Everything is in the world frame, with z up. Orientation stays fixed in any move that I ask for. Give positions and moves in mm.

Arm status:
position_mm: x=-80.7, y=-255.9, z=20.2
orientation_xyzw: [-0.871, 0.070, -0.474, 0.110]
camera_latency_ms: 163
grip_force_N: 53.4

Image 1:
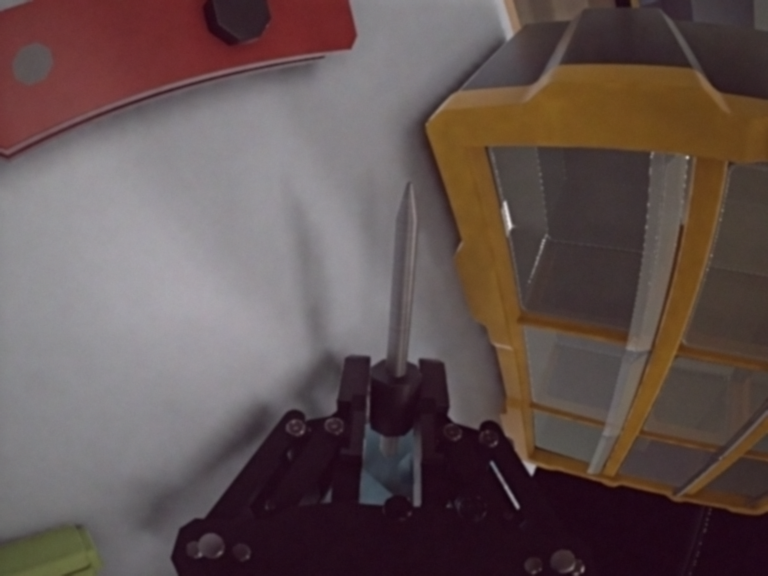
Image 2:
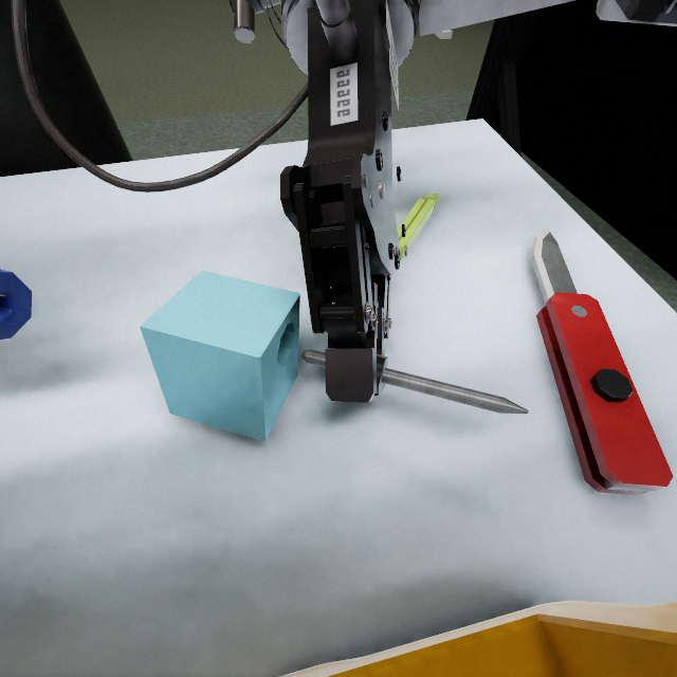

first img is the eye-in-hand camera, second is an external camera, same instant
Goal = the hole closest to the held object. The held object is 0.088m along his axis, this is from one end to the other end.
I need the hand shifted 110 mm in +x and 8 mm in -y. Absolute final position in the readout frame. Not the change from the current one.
x=29.3, y=-263.9, z=20.2
